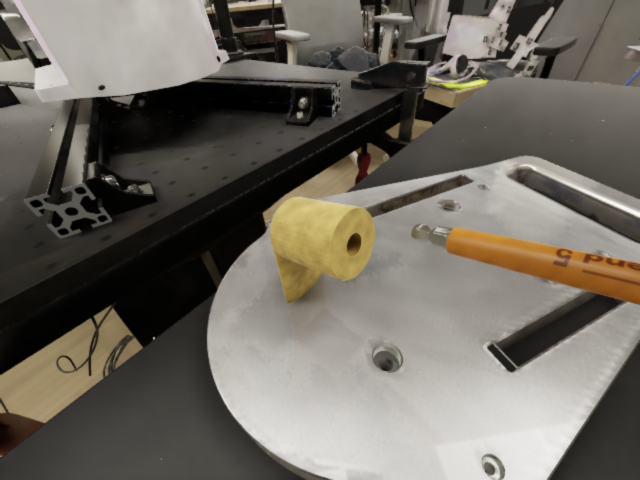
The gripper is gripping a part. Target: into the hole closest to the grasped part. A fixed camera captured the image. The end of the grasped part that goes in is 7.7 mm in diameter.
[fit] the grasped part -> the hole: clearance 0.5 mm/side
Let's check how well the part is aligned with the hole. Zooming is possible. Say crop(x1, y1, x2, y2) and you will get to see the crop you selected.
crop(310, 160, 520, 370)
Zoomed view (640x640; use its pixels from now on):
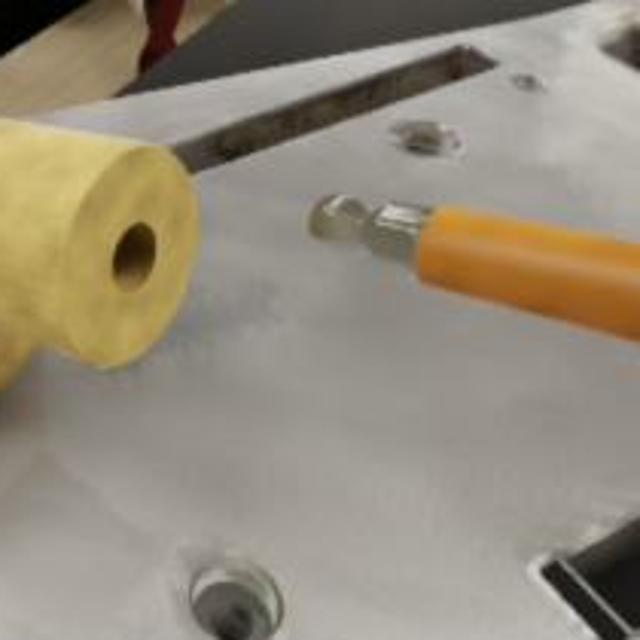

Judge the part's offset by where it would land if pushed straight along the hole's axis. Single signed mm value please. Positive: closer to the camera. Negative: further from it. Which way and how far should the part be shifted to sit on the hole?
-1.5

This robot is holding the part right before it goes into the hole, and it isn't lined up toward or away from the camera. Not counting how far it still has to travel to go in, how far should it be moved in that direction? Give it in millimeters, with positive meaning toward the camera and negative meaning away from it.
-1.5 mm

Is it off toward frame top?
Yes

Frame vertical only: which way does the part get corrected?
Toward the bottom

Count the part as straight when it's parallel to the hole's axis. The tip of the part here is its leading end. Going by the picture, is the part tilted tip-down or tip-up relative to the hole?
tip-up

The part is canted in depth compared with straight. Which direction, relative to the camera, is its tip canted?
Away from the camera

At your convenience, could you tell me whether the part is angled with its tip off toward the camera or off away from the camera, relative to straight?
Away

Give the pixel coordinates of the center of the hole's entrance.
(135, 258)

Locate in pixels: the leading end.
(318, 217)

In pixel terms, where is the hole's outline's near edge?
(114, 254)

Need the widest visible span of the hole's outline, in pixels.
73 px

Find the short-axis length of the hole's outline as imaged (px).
41 px

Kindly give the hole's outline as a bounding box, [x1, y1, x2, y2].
[112, 222, 156, 293]

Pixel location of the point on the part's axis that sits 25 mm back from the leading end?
(597, 282)

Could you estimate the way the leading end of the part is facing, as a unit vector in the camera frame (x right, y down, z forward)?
[-0.66, -0.23, 0.71]

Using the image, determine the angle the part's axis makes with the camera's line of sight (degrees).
62°

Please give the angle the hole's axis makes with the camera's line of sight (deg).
56°

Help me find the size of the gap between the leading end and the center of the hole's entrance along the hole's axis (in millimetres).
21.5 mm

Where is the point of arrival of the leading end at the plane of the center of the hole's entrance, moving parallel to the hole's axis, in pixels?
(146, 183)
